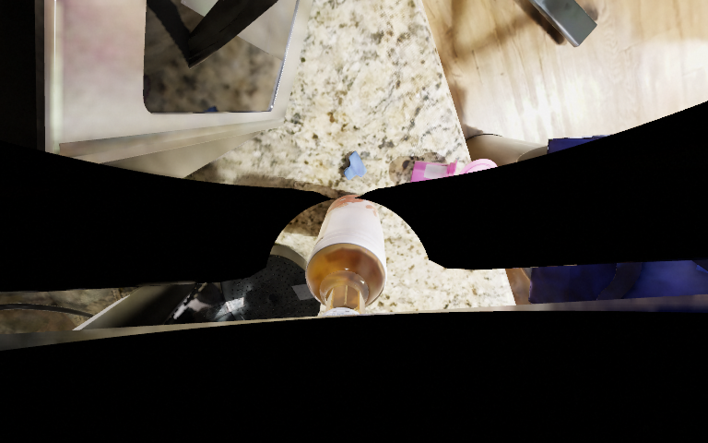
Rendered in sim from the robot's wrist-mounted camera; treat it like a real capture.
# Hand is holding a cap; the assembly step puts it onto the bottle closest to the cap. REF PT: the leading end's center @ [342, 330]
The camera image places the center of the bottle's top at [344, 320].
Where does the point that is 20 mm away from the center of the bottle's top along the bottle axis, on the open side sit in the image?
[342, 342]

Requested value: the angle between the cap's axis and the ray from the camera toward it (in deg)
34 degrees

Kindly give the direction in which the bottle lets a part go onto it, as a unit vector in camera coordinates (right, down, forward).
[0.03, -0.33, 0.94]

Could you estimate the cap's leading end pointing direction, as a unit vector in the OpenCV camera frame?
[0.03, -0.26, 0.97]

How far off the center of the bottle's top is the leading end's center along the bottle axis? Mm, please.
15.5 mm

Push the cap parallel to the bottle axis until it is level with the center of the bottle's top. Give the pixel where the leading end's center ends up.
[344, 314]

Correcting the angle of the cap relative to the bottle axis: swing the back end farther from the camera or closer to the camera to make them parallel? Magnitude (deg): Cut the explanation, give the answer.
Farther, 4 degrees

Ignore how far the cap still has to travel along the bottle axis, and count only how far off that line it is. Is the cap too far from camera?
No

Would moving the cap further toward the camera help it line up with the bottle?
No

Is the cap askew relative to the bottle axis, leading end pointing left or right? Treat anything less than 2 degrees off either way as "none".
none

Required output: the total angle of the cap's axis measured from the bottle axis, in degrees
5 degrees
